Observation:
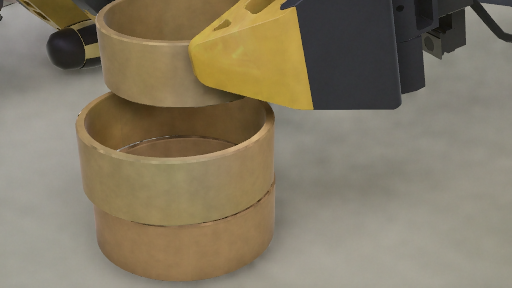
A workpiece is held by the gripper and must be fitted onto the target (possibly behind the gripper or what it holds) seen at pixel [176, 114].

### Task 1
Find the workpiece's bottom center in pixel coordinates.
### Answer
(194, 69)

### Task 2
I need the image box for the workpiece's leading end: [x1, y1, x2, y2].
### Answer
[103, 38, 283, 108]

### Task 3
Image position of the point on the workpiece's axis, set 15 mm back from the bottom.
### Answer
(191, 32)

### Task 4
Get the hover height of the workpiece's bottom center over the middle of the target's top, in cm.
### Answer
0.5 cm

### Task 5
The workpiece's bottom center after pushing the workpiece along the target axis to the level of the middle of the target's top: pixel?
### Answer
(194, 80)

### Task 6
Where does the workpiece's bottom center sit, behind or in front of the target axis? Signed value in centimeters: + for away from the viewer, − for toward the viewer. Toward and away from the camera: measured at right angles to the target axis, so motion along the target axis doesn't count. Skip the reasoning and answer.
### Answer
+3.1

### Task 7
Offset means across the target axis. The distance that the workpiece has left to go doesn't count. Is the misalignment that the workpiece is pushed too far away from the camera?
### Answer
Yes

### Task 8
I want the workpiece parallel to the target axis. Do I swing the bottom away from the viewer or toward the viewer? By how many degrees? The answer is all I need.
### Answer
toward, 1 degree

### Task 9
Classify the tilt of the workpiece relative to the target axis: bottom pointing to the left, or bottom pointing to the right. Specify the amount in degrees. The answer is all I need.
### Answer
right, 3 degrees
